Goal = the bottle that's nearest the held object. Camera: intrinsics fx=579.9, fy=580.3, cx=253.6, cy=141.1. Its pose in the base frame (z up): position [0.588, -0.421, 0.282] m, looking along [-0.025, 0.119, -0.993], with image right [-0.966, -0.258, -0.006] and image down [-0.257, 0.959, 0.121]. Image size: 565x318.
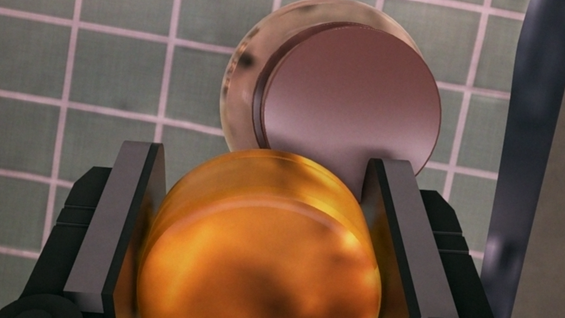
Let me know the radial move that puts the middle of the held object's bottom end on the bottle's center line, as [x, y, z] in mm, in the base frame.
[-11.1, -27.3, 0.0]
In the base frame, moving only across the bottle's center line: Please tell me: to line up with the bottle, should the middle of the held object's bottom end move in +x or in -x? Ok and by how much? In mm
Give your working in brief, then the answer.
Move right ≈ 17.7 mm, along [-0.97, -0.26, 0.00]
Move down in the image ≈ -23.5 mm, along [-0.26, 0.97, 0.00]
x: 17.7 × -0.97 + -23.5 × -0.26 = -11.1 mm
Answer: -x, 11.1 mm
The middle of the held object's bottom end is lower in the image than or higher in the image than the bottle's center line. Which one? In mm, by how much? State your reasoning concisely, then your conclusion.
Leading end at [259, 249], bottle at [352, 117]
Gap along the axis ≈ 7.8 mm
Pushed straight on, it lands at [259, 236]
Its miss has a component of 119.6 px down in the image
Scale that way ≈ 5.09 px/mm
Offset = 119.6 / 5.09 = 23.5 mm
Answer: lower, 23.5 mm
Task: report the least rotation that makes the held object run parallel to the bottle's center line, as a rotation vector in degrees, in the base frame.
[14, 3, 0]
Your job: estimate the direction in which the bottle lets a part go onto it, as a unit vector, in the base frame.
[0.00, 0.00, -1.00]
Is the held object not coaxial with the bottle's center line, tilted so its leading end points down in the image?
no
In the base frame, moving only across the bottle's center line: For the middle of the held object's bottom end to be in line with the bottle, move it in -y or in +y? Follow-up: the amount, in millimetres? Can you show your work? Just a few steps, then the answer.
Move right ≈ 17.7 mm, along [-0.97, -0.26, 0.00]
Move down in the image ≈ -23.5 mm, along [-0.26, 0.97, 0.00]
y: 17.7 × -0.26 + -23.5 × 0.97 = -27.4 mm
Answer: -y, 27.4 mm
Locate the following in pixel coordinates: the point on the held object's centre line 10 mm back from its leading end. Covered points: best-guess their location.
[258, 280]
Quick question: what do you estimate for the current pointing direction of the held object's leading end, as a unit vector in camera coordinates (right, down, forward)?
[0.02, -0.36, 0.93]
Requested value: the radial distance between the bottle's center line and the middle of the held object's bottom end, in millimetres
29.5 mm
